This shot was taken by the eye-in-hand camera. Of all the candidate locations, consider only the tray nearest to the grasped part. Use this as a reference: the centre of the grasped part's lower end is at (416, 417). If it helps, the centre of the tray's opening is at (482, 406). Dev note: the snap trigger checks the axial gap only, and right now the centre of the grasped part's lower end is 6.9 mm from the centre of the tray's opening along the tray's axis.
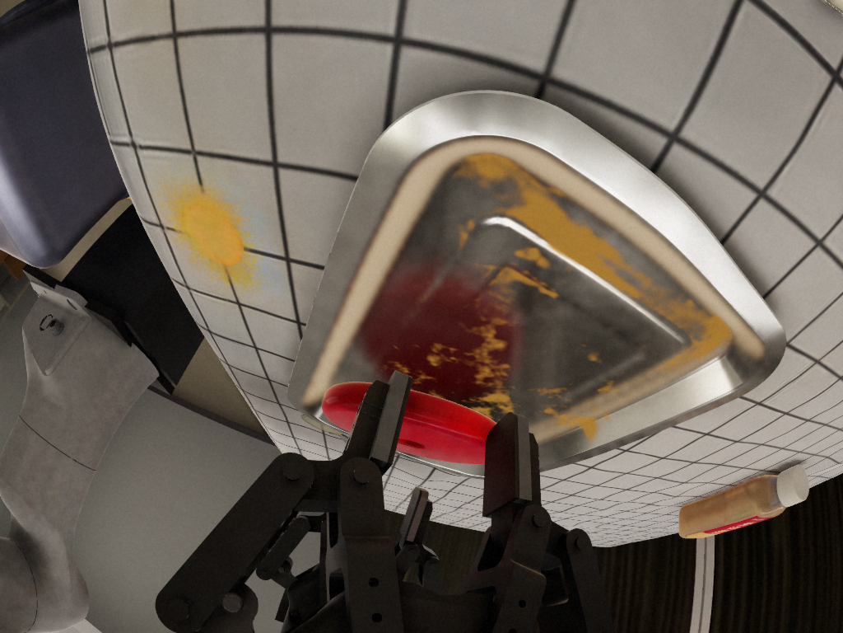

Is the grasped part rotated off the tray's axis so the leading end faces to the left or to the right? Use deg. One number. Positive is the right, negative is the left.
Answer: +1
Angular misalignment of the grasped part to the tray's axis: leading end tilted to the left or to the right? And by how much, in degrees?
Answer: 1° right
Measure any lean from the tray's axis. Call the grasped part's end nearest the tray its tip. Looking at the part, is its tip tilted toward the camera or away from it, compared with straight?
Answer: toward
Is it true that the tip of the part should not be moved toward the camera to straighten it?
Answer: Yes
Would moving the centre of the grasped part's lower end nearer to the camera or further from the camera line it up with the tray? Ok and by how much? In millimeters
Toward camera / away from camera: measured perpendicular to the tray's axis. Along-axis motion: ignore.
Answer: 14.3 mm nearer
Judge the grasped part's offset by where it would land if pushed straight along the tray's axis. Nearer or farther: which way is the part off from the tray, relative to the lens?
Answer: Farther
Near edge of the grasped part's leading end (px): (413, 388)
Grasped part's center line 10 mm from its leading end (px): (411, 435)
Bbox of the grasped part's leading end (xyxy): [330, 379, 506, 443]
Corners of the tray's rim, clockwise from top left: (448, 96), (778, 365), (487, 481), (298, 411)
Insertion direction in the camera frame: [0.23, -0.76, 0.61]
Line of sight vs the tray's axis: 64°
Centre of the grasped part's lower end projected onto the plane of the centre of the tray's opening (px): (419, 405)
